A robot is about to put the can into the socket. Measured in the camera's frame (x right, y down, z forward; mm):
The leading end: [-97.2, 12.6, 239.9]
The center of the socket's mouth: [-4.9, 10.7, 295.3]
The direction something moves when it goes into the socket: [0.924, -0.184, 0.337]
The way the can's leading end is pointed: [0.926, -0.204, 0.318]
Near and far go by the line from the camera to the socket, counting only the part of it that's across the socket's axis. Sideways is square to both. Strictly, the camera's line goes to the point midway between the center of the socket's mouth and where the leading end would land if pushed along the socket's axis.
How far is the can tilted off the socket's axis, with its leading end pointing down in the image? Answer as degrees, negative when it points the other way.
-1

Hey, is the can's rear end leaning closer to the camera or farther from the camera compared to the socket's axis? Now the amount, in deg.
1° farther

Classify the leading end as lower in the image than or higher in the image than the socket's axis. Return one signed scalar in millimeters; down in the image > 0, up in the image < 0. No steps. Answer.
-16.0

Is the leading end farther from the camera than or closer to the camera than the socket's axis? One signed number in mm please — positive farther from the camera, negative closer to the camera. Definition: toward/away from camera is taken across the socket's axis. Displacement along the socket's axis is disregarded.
-21.6
